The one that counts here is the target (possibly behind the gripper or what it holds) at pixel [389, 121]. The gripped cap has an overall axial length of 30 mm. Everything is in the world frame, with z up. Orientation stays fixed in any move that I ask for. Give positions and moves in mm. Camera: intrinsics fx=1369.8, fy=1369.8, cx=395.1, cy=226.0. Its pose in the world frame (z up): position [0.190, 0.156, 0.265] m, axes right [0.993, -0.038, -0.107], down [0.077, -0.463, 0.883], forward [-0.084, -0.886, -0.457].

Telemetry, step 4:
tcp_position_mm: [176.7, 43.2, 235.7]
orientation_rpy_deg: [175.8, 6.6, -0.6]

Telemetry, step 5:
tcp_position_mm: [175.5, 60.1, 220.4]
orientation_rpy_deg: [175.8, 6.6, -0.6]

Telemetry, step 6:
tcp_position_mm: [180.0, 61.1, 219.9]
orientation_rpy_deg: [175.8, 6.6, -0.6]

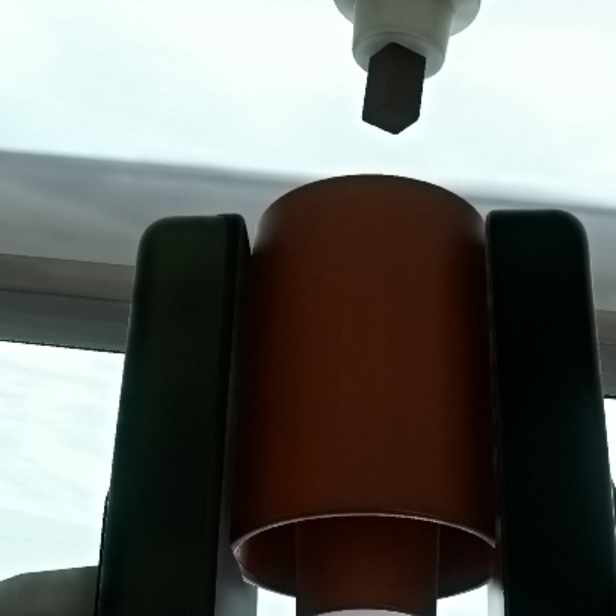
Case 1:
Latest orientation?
[175.8, 6.6, -0.6]
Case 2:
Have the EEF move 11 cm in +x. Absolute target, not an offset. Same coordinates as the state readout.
[290.0, 61.1, 219.9]
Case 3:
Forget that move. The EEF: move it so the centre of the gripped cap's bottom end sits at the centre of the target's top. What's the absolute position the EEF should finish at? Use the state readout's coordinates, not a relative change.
[180.4, 62.6, 210.1]
